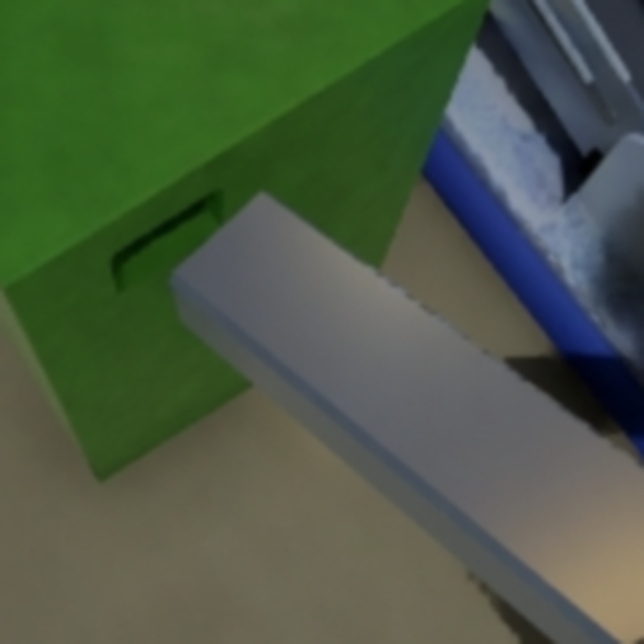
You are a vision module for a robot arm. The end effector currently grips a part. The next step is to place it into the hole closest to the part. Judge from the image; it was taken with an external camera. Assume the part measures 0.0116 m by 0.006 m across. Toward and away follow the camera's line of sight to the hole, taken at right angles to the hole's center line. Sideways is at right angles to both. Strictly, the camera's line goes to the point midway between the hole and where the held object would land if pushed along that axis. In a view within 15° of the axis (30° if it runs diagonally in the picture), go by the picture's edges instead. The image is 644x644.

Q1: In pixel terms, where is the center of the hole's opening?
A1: (168,242)
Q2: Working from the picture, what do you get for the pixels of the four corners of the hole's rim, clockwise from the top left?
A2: (108,256), (223,184), (222,228), (117,294)
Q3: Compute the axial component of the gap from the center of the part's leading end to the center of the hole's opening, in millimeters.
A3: 6.6 mm
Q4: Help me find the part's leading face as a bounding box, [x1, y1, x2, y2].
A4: [166, 185, 274, 321]
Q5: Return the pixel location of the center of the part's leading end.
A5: (222,256)
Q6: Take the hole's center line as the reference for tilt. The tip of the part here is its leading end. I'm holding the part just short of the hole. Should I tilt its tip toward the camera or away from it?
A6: Toward the camera.
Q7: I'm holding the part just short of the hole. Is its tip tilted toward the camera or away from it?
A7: Away from the camera.
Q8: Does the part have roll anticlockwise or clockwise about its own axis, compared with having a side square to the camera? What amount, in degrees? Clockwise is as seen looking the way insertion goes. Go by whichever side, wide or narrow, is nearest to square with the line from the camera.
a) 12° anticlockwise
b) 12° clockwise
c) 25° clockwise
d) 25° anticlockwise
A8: c
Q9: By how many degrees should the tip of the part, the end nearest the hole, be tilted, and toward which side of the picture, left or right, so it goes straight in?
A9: 14° to the right
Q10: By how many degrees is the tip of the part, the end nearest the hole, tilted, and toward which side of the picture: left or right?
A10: 14° to the left
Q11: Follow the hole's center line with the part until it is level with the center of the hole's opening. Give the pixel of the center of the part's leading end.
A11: (182,197)
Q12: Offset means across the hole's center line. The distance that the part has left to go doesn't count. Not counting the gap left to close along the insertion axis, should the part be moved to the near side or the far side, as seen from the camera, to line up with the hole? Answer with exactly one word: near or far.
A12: far
